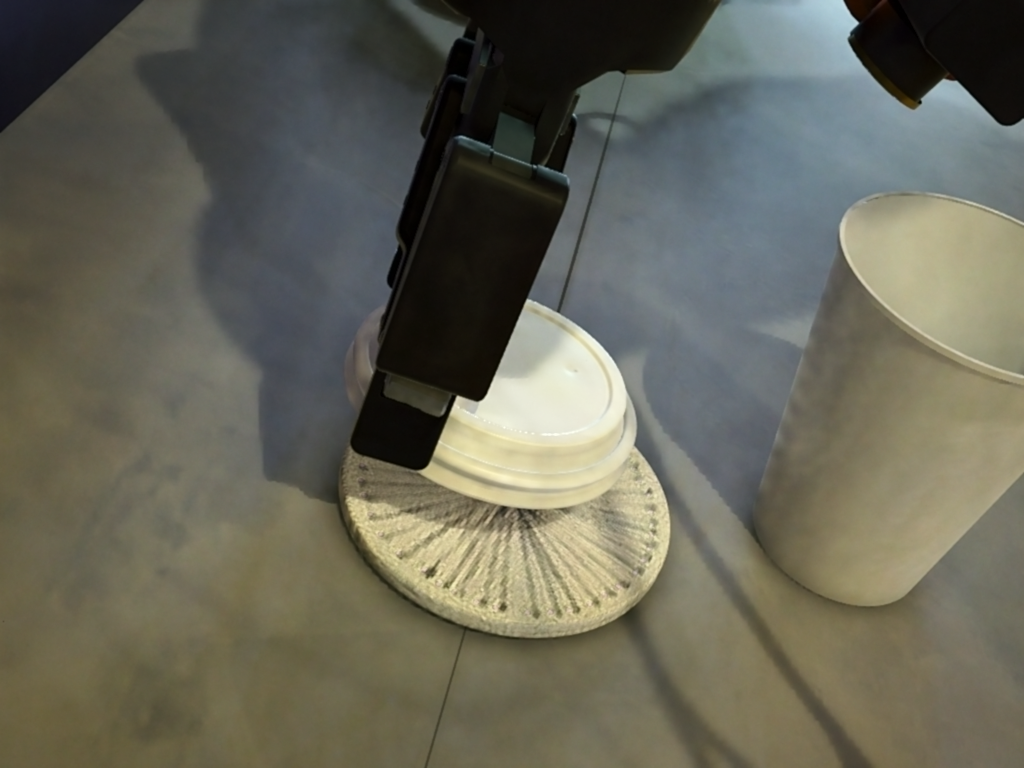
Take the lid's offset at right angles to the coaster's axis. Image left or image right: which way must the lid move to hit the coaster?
Image right
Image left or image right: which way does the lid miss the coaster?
Image left
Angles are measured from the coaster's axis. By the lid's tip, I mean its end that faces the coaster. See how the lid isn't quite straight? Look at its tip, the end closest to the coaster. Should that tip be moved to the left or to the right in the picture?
Right
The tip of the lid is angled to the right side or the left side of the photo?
It is angled to the left side.
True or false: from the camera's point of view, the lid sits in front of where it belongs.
False
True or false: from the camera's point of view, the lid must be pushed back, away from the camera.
False
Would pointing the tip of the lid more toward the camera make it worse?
Yes
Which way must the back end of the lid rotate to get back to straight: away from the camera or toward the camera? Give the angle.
Toward the camera, 6°
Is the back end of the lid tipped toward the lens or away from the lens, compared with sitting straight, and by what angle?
Away from the lens, 6°
